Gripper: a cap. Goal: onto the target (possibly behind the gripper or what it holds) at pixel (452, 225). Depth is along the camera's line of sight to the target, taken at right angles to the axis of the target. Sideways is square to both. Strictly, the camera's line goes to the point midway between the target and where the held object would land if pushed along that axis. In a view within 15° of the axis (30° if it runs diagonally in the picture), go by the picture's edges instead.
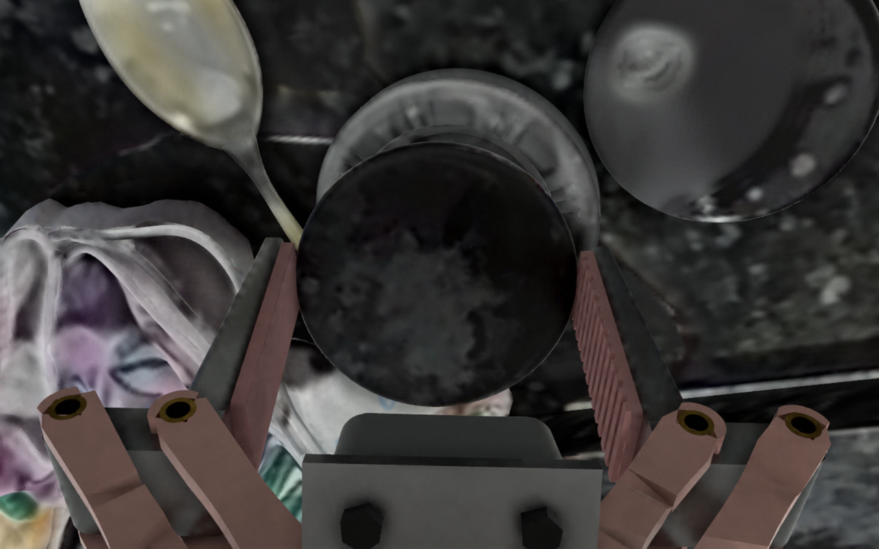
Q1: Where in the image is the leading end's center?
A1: (436, 279)
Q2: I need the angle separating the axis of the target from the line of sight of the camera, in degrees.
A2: 25
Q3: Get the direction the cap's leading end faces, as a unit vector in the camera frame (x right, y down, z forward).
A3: [-0.01, -0.36, 0.93]
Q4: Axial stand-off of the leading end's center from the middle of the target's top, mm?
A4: 18 mm
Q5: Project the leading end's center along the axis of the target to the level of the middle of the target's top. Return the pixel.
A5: (449, 249)
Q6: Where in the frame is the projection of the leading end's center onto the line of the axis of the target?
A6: (439, 253)
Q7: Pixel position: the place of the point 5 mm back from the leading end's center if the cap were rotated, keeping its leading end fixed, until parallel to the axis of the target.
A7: (432, 288)
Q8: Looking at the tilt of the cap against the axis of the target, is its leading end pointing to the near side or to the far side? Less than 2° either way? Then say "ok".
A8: Far side
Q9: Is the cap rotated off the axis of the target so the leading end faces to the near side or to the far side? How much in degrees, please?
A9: 10° to the far side
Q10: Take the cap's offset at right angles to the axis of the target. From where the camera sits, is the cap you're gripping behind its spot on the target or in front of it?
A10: Behind
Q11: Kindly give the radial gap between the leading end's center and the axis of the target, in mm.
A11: 7
